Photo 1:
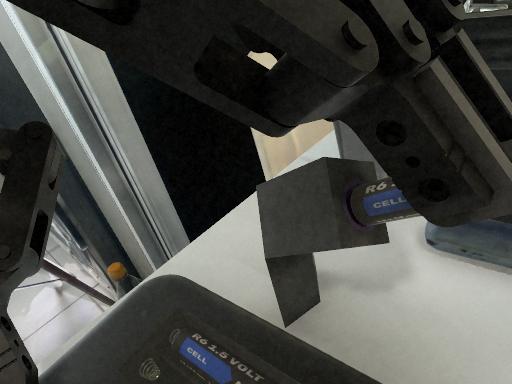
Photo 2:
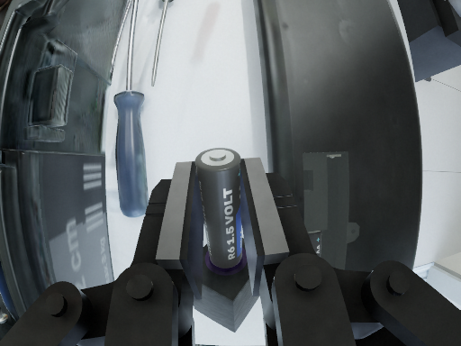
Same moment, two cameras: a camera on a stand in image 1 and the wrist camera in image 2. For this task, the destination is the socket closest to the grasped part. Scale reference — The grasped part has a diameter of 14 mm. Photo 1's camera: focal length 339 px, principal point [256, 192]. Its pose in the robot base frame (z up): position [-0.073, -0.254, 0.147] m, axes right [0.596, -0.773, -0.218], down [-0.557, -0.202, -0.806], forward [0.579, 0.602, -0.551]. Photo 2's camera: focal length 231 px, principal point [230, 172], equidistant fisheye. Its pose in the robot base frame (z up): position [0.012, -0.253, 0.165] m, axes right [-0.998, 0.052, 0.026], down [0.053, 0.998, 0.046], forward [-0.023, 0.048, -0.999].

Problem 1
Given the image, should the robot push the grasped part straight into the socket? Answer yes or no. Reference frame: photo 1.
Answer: Yes. It's lined up and straight, so guide it straight in.
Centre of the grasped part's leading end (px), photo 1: [363, 205]
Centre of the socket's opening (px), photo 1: [361, 204]
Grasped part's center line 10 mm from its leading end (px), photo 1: [388, 199]
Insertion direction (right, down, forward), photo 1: [-0.56, 0.23, 0.80]
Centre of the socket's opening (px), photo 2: [226, 257]
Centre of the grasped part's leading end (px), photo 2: [225, 256]
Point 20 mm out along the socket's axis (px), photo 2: [223, 226]
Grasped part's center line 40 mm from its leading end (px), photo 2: [219, 180]
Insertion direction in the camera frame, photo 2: [0.03, 0.84, 0.54]
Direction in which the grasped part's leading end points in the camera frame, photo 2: [0.04, 0.84, 0.54]
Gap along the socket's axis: 0.000 m
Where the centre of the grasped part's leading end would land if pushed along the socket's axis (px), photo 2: [225, 256]
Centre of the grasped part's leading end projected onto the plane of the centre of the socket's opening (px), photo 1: [362, 206]
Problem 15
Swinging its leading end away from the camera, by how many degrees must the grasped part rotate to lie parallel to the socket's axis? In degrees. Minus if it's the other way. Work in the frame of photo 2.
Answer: 0
